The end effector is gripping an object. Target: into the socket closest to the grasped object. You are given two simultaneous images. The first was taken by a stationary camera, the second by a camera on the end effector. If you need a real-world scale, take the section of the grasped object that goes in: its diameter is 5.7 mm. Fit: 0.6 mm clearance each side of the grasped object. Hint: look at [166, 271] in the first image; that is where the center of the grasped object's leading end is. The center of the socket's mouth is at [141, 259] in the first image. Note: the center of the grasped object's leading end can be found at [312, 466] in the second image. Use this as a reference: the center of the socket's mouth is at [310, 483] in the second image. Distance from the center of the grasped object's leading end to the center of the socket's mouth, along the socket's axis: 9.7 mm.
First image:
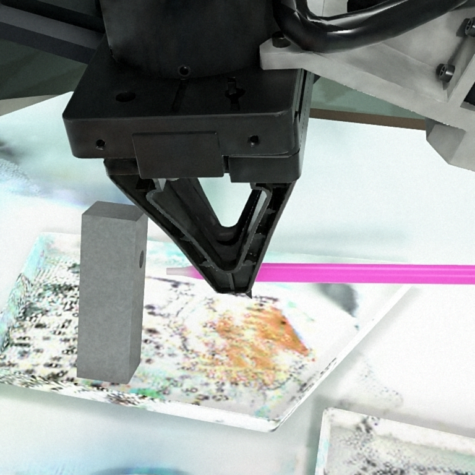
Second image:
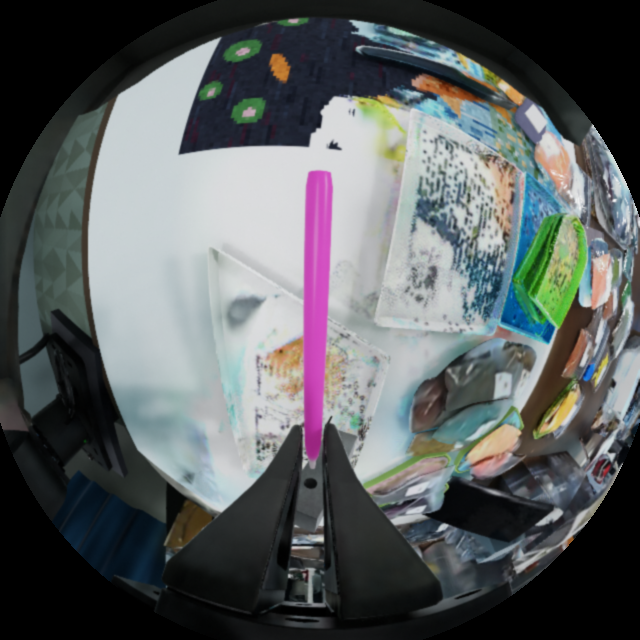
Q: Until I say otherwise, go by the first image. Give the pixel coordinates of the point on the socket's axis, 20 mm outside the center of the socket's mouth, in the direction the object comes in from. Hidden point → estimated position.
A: [193, 265]
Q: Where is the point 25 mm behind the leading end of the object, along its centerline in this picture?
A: [231, 272]
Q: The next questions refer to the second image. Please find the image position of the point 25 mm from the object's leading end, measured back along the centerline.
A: [312, 438]
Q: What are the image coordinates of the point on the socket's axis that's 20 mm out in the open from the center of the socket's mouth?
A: [313, 461]
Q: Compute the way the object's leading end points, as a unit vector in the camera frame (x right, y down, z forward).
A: [-0.03, 0.92, 0.39]
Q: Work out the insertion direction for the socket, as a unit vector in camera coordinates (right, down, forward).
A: [-0.08, 0.95, 0.29]
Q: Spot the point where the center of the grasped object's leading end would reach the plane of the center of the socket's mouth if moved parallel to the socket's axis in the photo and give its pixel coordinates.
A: [311, 476]
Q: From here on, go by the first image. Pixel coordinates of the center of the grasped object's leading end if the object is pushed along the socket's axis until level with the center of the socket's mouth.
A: [141, 268]
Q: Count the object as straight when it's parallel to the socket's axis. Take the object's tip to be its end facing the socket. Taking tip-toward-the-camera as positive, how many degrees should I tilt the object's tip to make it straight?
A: 2 degrees
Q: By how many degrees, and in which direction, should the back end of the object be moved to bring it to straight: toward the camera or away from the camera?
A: 2°, away from the camera
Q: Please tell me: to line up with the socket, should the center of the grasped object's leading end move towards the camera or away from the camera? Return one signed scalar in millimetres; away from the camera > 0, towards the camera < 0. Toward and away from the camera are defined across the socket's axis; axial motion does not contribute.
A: -2.8
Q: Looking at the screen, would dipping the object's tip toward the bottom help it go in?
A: No
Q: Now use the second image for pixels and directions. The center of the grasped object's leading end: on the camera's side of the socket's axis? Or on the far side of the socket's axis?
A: far side
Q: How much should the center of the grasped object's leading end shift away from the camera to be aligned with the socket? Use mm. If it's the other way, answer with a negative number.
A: -4.3
